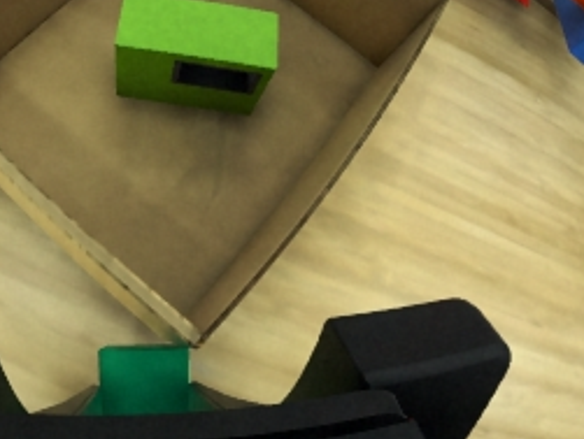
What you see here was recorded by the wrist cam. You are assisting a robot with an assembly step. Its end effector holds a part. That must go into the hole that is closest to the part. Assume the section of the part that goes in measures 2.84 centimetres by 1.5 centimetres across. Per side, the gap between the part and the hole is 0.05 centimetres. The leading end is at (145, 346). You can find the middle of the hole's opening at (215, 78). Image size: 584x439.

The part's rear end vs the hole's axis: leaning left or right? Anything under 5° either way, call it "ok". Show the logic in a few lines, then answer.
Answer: Leading end at (145, 346)
20 mm back along its center line: (146, 404)
If it were straight, that would be at (136, 404)
The difference has a component of 10.0 px right
At about 3.07 px/mm, that's 10.0 / 3.07 = 3.3 mm
Its rear end leans asin(3.3 / 20) = 9° that way, so its leading end points left
Final answer: right

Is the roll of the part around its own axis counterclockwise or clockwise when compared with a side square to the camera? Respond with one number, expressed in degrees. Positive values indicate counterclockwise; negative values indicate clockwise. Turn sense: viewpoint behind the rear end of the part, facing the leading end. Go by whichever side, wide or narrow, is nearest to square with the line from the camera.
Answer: 7

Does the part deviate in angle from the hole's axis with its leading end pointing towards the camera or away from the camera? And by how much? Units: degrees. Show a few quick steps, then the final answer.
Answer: If it were straight, the part would be seen about 92° from end-on
It's seen about 96° from end-on
Its rear end leans 96 - 92 = 4° away from the camera, so its leading end points towards the camera
Final answer: towards, 4°

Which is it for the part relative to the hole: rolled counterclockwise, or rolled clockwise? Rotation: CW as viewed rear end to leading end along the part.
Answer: counterclockwise

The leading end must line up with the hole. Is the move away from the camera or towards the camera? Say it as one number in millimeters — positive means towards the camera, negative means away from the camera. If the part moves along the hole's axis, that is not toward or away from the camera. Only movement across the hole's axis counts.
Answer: -7.7

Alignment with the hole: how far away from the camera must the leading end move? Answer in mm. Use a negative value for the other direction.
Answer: 7.7

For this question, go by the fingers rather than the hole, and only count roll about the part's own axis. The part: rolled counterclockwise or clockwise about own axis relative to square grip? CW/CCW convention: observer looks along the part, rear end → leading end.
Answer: counterclockwise
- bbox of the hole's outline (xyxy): [177, 62, 255, 92]
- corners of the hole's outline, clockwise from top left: (181, 62), (255, 74), (247, 92), (177, 81)
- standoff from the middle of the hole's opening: 104.8 mm
